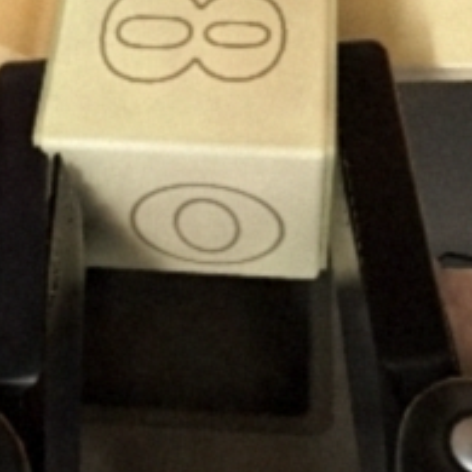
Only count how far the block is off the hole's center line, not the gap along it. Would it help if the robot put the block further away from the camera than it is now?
No
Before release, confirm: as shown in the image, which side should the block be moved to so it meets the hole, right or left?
Left
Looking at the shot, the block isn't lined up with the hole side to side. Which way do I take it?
Left
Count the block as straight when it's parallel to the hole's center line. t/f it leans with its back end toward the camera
false
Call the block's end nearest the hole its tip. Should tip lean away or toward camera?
away
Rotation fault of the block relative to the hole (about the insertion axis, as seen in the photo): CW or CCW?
CW
